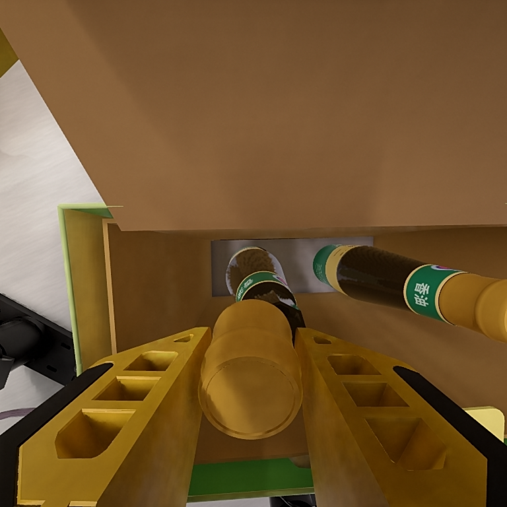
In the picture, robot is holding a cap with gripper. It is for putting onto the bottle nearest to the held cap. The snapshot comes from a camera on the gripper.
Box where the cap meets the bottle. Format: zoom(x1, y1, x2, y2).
zoom(160, 240, 380, 460)
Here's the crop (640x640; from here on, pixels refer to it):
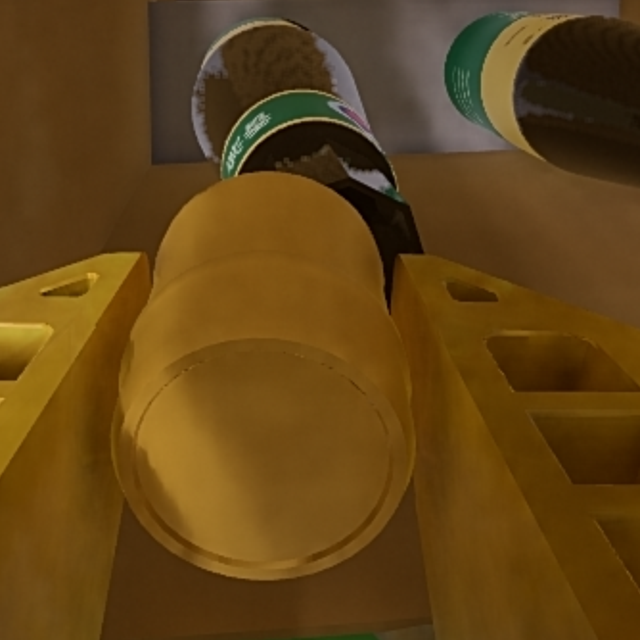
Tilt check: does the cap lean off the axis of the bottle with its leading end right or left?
right
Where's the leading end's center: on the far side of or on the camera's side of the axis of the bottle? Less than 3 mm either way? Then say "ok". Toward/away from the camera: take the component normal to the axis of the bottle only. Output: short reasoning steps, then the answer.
Leading end at (268, 274), bottle at (341, 265)
Gap along the axis ≈ 4.0 mm
Pushed straight on, it lands at (267, 264)
Its miss has a component of 23.3 px towards the camera
Scale that way ≈ 6.16 px/mm
Offset = 23.3 / 6.16 = 3.8 mm
Answer: camera's side
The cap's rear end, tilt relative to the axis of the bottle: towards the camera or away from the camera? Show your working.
Leading end at (268, 274)
30 mm back along its center line: (263, 434)
If it were straight, that would be at (286, 391)
The difference has a component of 37.0 px away from the camera
At about 8.95 px/mm, that's 37.0 / 8.95 = 4.1 mm
Its rear end leans asin(4.1 / 30) = 8° that way, so its leading end points towards the camera
Answer: away
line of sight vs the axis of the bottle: 24°
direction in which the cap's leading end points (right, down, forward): [0.02, -0.23, 0.97]
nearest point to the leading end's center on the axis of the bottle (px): (345, 276)
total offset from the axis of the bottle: 11.8 mm
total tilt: 11°
